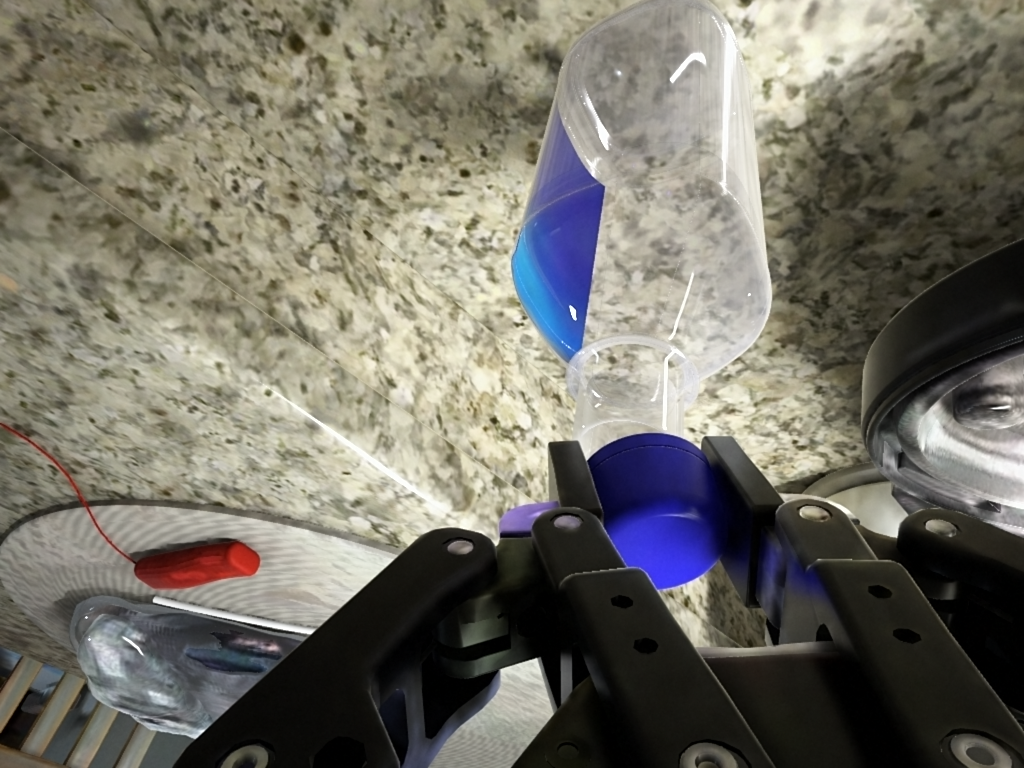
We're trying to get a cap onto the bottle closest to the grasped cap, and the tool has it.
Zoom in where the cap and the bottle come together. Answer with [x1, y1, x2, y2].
[550, 390, 780, 620]
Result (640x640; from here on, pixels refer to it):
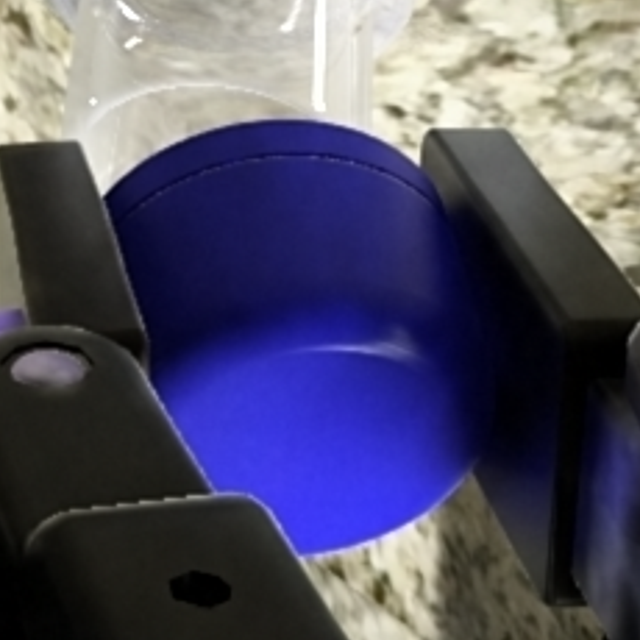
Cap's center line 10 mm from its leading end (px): (281, 351)
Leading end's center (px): (258, 256)
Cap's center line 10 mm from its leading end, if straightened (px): (252, 364)
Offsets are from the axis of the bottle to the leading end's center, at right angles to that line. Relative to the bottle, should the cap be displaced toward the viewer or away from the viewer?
Toward the viewer
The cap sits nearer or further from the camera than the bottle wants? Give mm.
Further, 2.6 mm.
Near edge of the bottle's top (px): (217, 70)
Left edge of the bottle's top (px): (56, 157)
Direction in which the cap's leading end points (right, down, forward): [-0.03, -0.61, 0.79]
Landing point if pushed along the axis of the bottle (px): (262, 194)
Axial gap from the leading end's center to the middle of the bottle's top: 6.2 mm
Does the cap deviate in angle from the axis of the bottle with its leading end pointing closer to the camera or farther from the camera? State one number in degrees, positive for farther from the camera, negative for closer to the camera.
10
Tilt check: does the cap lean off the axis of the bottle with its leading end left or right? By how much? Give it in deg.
12 deg left
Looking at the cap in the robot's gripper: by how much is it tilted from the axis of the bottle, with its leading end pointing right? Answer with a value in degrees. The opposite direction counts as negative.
-12
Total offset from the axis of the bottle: 4.9 mm
